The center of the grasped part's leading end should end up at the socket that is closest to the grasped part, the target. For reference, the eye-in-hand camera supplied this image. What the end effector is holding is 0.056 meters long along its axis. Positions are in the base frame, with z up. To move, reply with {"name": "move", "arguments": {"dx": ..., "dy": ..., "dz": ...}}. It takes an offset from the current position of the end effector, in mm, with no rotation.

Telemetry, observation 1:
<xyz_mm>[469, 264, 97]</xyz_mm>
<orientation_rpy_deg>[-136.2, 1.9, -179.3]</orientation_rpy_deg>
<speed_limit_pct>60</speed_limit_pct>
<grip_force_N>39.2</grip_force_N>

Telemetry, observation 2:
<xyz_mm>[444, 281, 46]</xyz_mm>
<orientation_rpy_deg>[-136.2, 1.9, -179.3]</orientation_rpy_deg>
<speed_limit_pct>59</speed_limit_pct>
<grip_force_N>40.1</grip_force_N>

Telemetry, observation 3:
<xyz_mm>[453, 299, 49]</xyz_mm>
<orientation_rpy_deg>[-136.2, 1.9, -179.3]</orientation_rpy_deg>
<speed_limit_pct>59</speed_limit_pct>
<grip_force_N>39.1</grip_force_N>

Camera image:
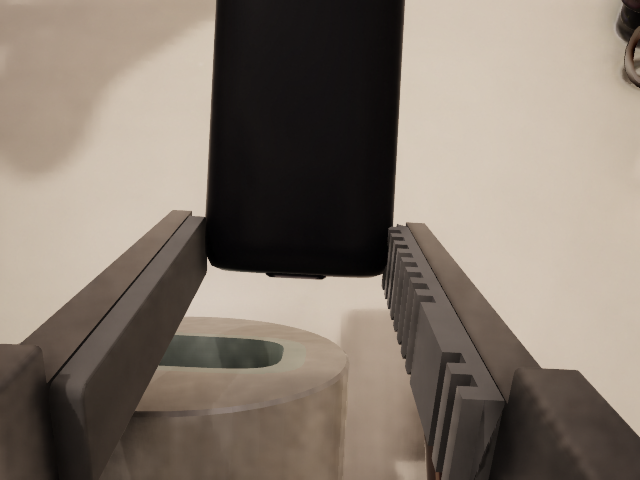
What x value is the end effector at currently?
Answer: 453 mm
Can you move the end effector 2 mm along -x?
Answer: {"name": "move", "arguments": {"dx": -2, "dy": 0, "dz": 0}}
